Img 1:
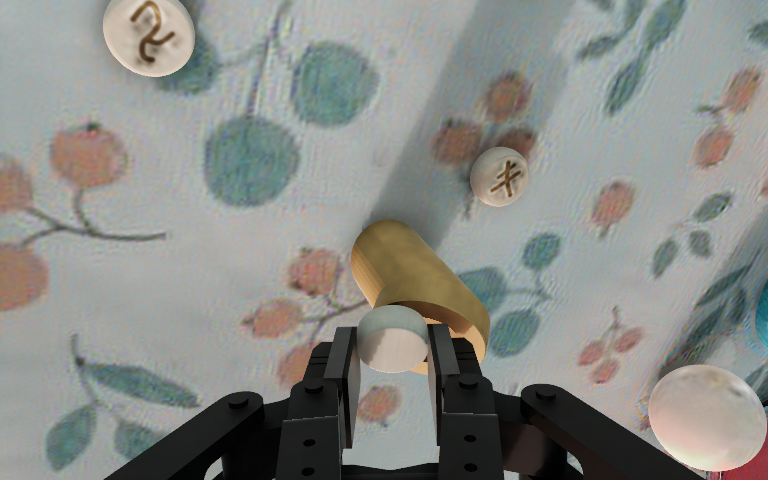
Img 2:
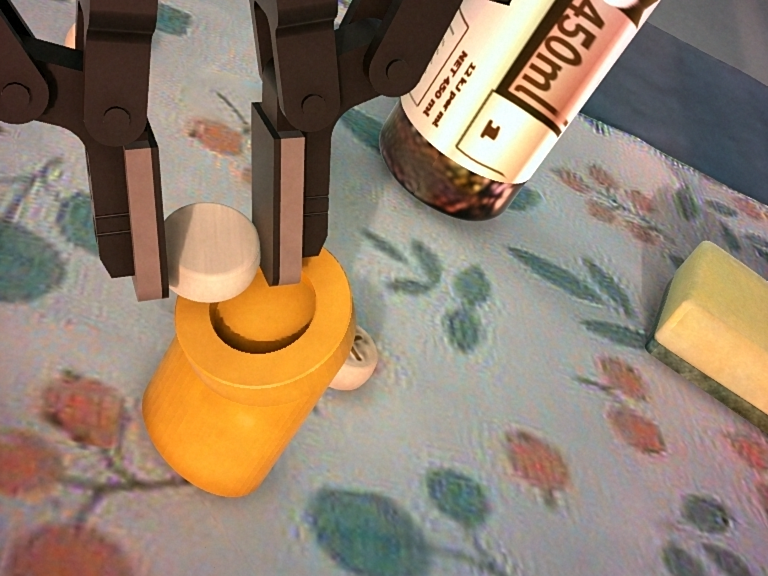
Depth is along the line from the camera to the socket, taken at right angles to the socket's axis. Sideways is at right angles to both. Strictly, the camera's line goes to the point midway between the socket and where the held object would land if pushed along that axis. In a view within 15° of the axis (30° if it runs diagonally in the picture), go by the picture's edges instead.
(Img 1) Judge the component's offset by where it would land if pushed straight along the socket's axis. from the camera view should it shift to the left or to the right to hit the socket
to the right
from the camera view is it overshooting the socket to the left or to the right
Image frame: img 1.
to the left
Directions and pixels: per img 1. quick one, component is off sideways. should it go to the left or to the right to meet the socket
to the right
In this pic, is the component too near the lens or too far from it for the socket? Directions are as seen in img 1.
Too near
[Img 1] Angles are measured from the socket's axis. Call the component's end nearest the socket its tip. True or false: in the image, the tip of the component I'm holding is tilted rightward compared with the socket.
False
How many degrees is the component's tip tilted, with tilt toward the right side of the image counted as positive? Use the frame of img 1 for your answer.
-15°
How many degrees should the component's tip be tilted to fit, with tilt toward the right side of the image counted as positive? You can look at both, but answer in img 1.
15°
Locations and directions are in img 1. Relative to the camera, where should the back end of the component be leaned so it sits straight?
Away from the camera
